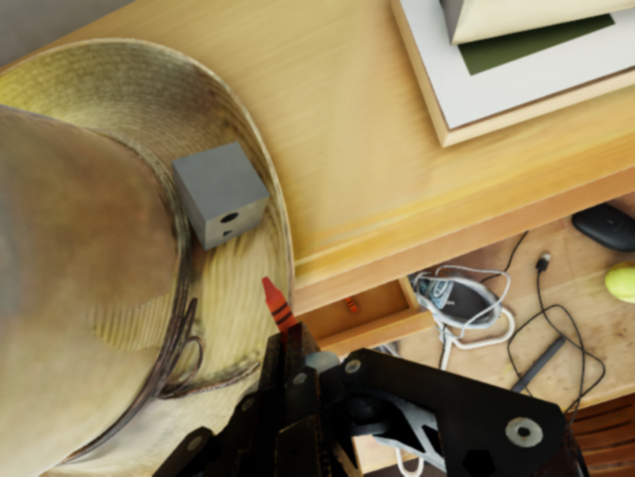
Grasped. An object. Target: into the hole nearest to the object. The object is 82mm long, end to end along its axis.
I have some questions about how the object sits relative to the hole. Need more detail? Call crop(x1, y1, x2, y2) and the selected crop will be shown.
crop(170, 180, 340, 350)
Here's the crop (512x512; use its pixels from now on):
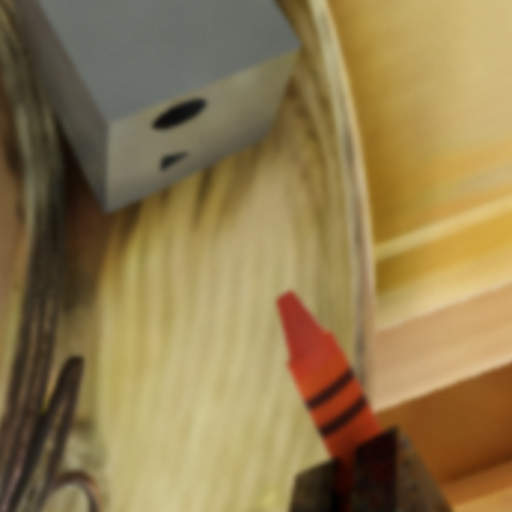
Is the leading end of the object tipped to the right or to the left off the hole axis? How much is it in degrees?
right, 4°
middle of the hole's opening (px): [179, 114]
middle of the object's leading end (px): [283, 292]
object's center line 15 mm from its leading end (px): [325, 378]
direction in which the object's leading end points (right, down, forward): [-0.46, -0.88, 0.11]
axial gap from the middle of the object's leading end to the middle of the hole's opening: 34.8 mm
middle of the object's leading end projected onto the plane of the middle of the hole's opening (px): [178, 113]
